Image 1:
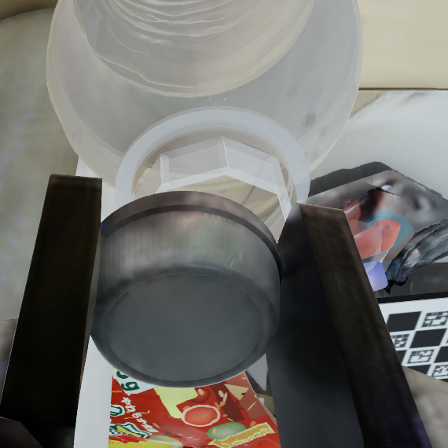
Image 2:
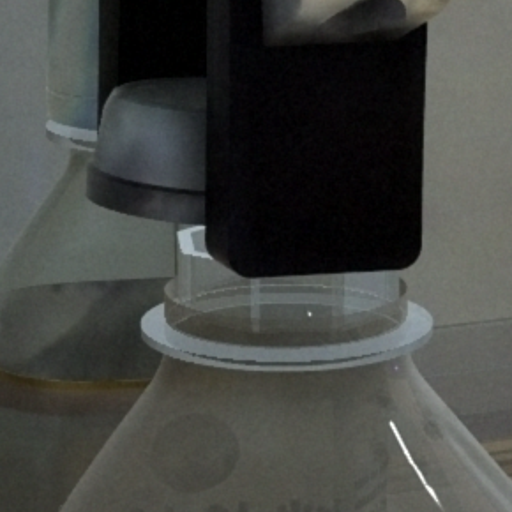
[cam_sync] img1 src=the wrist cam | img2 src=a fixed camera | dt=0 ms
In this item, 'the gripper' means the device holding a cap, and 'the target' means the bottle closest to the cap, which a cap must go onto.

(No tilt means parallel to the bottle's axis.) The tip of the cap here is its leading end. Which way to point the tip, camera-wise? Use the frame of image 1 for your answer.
Toward the camera.
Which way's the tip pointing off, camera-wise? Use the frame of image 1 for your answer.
Away from the camera.
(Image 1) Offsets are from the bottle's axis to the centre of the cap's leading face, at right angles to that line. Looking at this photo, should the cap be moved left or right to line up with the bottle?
It should be moved right.
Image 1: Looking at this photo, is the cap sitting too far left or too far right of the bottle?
It's sitting too far left.
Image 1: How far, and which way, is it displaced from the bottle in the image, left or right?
6 mm left
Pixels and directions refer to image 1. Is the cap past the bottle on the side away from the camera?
Yes
